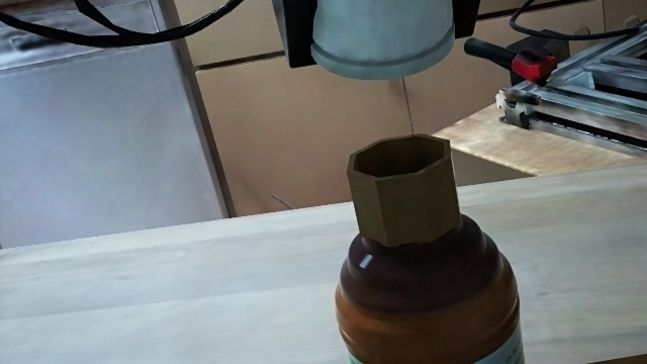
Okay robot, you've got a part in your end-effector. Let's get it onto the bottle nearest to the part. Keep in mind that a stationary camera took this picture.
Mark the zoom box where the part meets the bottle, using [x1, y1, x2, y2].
[210, 0, 490, 280]
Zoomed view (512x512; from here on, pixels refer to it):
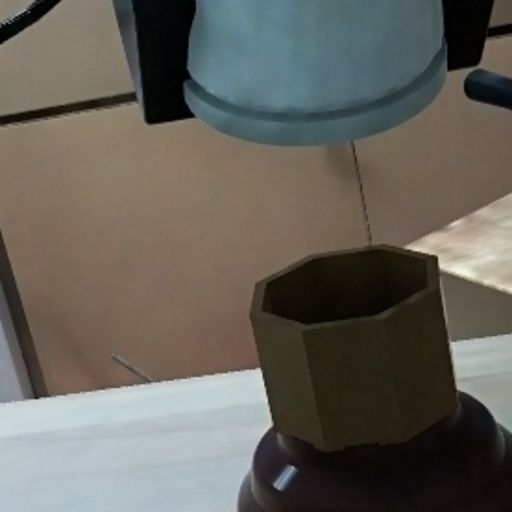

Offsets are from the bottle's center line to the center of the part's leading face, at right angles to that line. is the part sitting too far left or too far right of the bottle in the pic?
too far right

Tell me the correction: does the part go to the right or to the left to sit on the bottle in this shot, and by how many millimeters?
To the left, 0.8 millimeters
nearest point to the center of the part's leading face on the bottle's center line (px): [306, 75]
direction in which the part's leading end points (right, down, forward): [0.10, 0.78, 0.62]

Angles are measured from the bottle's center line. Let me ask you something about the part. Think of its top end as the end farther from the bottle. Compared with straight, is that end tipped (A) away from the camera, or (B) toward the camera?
B

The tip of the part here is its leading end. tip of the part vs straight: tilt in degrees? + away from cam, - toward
+14°
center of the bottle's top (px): [345, 285]
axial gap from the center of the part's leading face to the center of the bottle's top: 26.6 mm

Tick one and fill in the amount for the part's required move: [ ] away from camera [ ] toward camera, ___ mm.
Away from camera, 1.7 mm

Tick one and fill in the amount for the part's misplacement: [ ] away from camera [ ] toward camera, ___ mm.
Toward camera, 1.7 mm
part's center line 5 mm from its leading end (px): [311, 38]
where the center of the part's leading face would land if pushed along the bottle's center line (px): [352, 289]
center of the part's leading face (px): [314, 77]
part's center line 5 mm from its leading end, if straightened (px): [306, 34]
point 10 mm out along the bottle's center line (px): [331, 209]

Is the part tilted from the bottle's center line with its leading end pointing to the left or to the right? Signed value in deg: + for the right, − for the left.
-6
